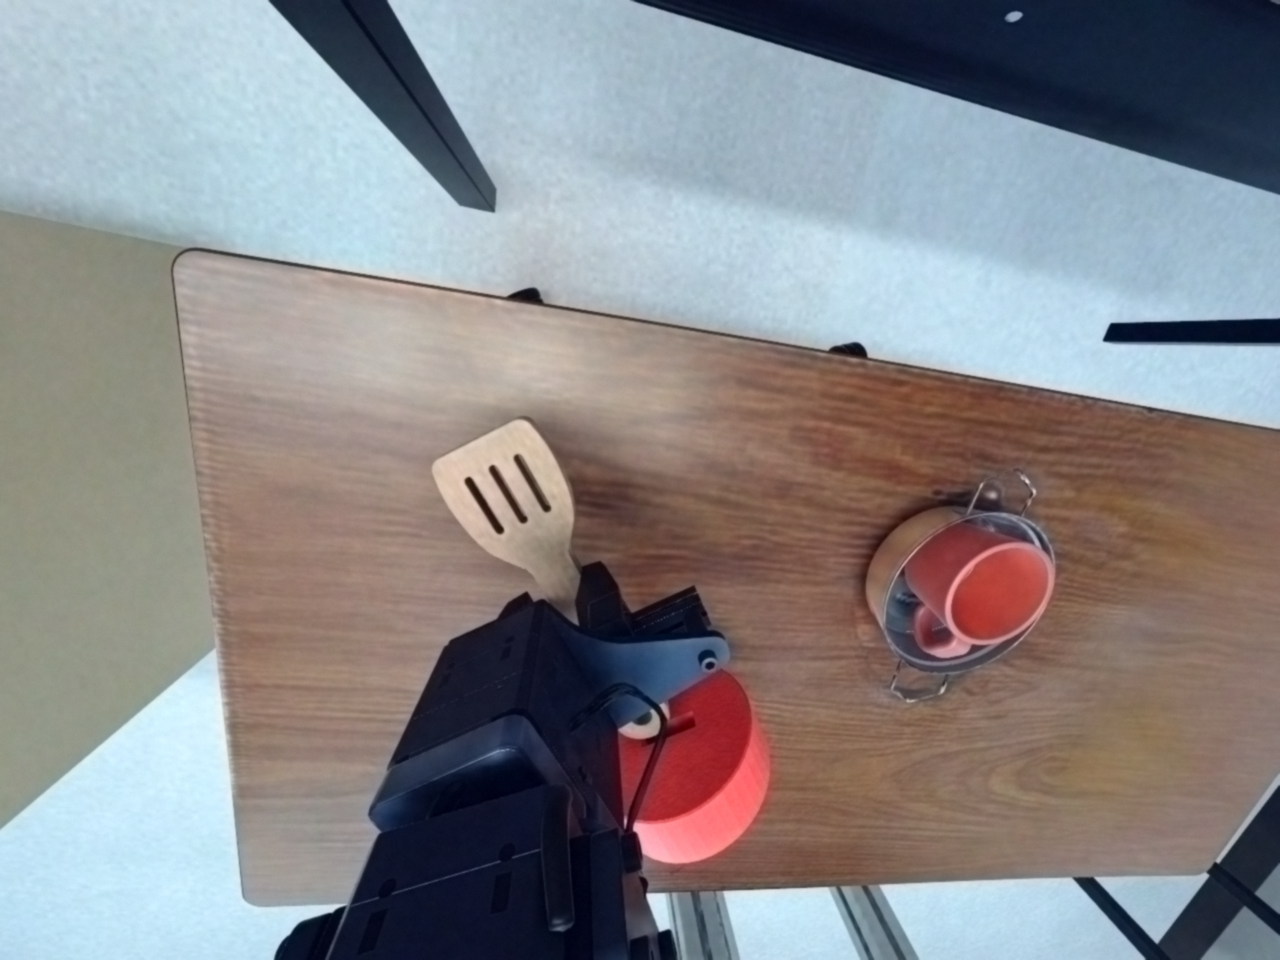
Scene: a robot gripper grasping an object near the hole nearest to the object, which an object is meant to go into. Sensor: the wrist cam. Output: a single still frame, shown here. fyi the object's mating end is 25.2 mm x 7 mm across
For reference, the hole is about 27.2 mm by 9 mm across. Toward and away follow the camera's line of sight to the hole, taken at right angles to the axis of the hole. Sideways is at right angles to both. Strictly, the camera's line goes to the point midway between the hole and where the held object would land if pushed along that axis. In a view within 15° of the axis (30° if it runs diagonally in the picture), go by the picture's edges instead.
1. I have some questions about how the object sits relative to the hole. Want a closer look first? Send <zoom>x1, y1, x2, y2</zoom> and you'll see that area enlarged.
<zoom>590, 690, 740, 840</zoom>
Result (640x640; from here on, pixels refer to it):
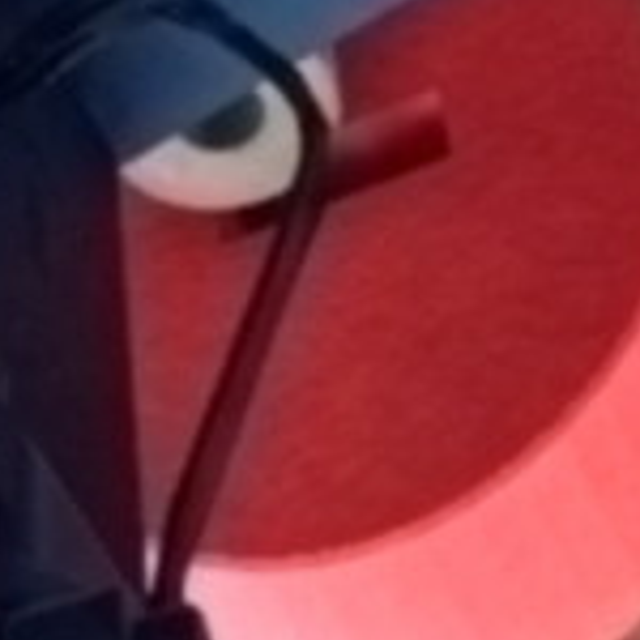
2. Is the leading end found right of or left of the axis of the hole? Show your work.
Leading end at (267, 172), hole at (330, 166)
Gap along the axis ≈ 4.7 mm
Pushed straight in, it lands at (283, 201)
Its miss has a component of 58.3 px left
Scale that way ≈ 9.43 px/mm
Offset = 58.3 / 9.43 = 6.2 mm
Final answer: Left
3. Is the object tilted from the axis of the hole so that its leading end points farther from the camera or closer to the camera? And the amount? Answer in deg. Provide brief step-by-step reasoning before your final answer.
Leading end at (267, 172)
10 mm back along its center line: (229, 108)
If it were straight, that would be at (230, 108)
The difference has a component of 0.8 px farther from the camera
At about 7.09 px/mm, that's 0.8 / 7.09 = 0.1 mm
Its rear end leans asin(0.1 / 10) = 1° that way, so its leading end points closer to the camera
Final answer: Closer, 1°
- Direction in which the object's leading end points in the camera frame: [0.41, 0.85, 0.32]
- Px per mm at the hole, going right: 9.4
